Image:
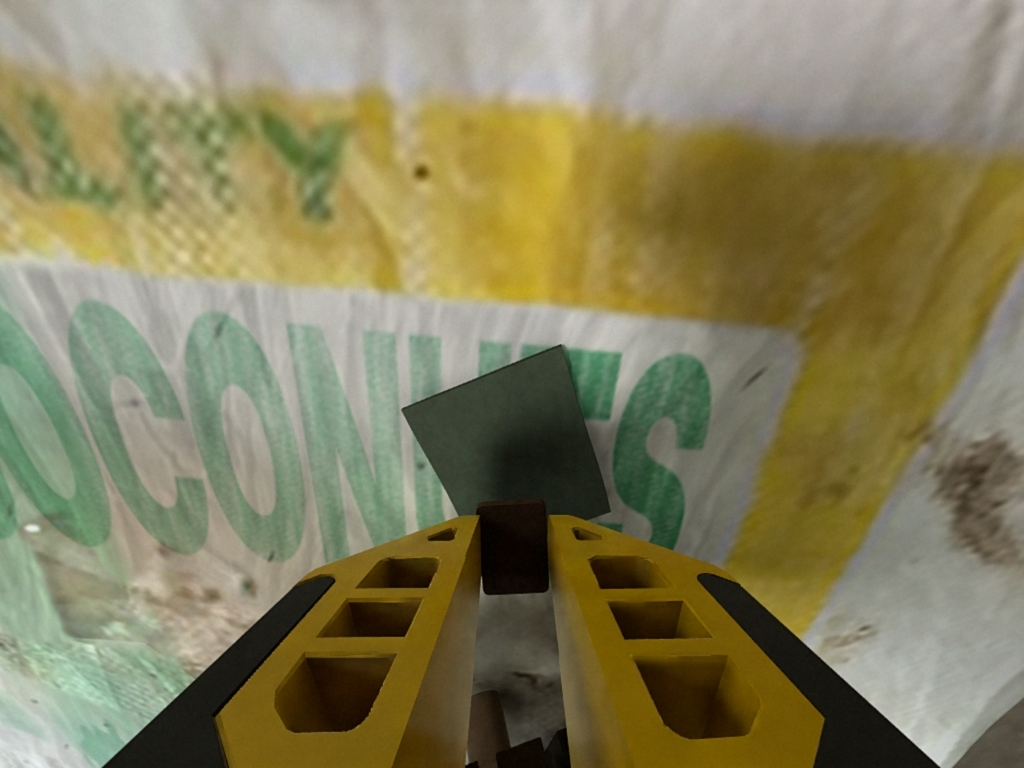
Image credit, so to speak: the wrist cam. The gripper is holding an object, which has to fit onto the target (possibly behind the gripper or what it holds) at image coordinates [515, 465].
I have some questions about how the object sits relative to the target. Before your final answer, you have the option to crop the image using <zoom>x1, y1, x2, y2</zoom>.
<zoom>300, 200, 770, 670</zoom>
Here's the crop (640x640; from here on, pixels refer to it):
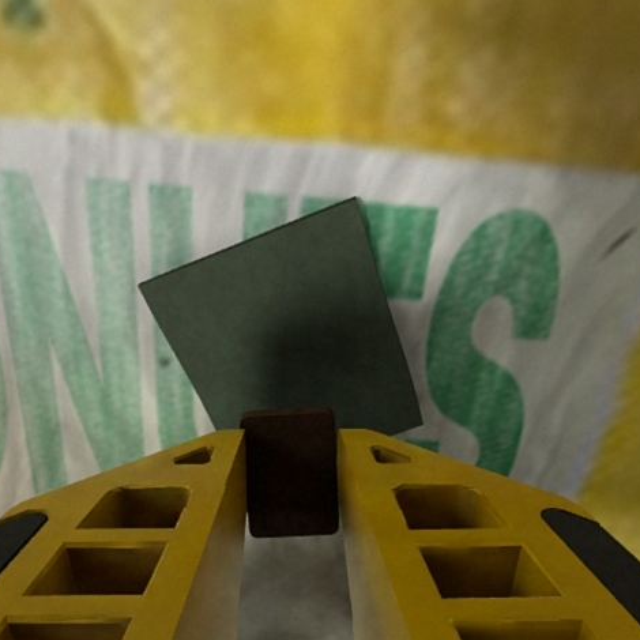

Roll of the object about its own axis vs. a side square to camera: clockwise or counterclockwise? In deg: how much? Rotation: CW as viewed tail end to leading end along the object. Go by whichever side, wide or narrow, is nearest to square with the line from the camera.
counterclockwise, 3 degrees

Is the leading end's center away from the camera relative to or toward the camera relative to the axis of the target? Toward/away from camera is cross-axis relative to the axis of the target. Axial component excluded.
away
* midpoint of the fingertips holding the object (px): (290, 453)
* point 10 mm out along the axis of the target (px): (292, 392)
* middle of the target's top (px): (293, 361)

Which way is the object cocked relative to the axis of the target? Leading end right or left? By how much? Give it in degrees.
left, 1 degree

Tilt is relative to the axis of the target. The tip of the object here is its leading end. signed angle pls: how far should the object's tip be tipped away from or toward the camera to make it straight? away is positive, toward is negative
-10°

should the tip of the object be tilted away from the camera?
no

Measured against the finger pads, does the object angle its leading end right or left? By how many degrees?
Can't tell exactly from this view: probably between 5 degrees left and 23 degrees right. A closer look or another angle would help.
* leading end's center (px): (290, 470)
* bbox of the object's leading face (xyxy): [239, 405, 338, 531]
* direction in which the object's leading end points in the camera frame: [0.00, -0.22, 0.97]
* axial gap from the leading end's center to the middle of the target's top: 24.1 mm
